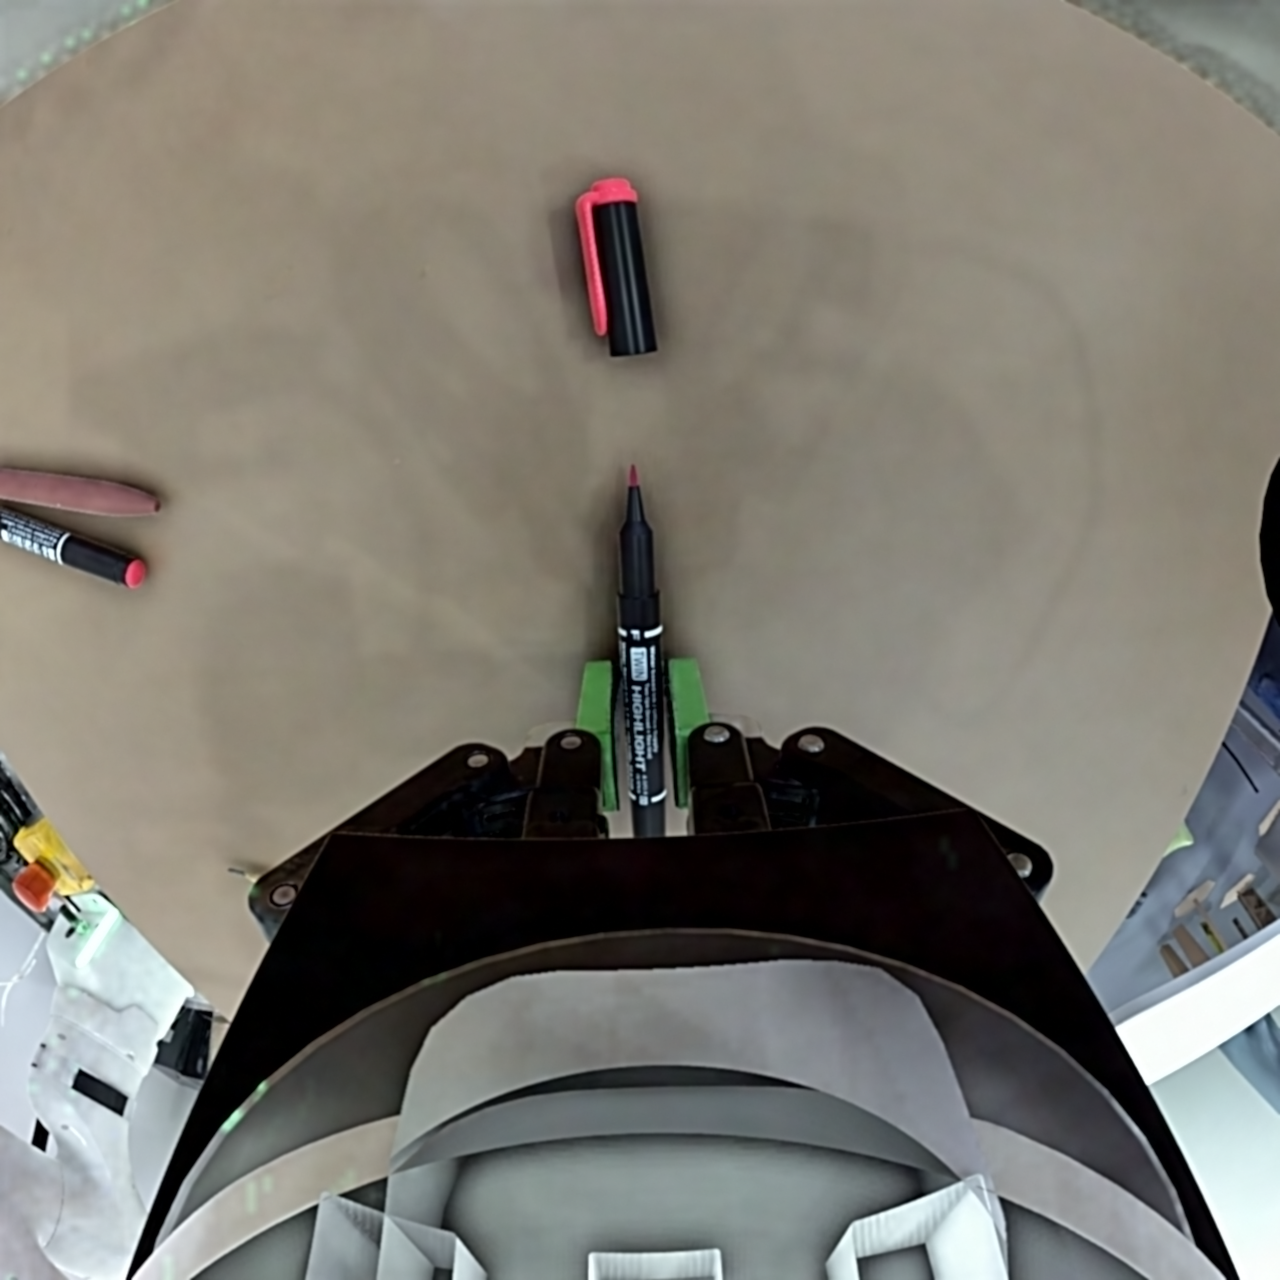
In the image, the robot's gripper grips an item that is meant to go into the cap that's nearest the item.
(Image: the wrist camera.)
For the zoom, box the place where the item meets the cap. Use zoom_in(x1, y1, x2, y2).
zoom_in(480, 340, 750, 610)
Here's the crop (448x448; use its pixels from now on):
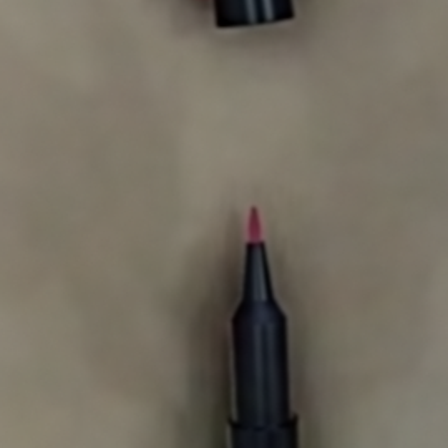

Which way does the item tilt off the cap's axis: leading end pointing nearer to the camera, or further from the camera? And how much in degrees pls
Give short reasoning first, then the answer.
Leading end at x=253, y=206
30 mm back along its center line: x=262, y=408
If it were straight, that would be at x=280, y=397
The difference has a component of 10.6 px nearer to the camera
At about 2.77 px/mm, that's 10.6 / 2.77 = 3.8 mm
Its tail end leans asin(3.8 / 30) = 7° that way, so its leading end points further from the camera
=> further, 7°

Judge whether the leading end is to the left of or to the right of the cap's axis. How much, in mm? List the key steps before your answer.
Leading end at x=253, y=206, cap at x=255, y=22
Gap along the axis ≈ 25.9 mm
Pushed straight in, it lands at x=227, y=25
Its miss has a component of 28.0 px to the left
Scale that way ≈ 7.52 px/mm
Offset = 28.0 / 7.52 = 3.7 mm
=> left, 3.7 mm

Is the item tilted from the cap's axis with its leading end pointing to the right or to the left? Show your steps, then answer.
Leading end at x=253, y=206
30 mm back along its center line: x=262, y=408
If it were straight, that would be at x=280, y=397
The difference has a component of 18.0 px to the left
At about 6.67 px/mm, that's 18.0 / 6.67 = 2.7 mm
Its tail end leans asin(2.7 / 30) = 5° that way, so its leading end points to the right
=> right

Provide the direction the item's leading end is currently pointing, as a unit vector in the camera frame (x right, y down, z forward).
[-0.04, -0.92, -0.38]

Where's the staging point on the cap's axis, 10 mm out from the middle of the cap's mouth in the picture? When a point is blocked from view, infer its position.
x=265, y=94

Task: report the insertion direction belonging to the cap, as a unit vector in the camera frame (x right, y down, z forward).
[-0.13, -0.86, -0.50]
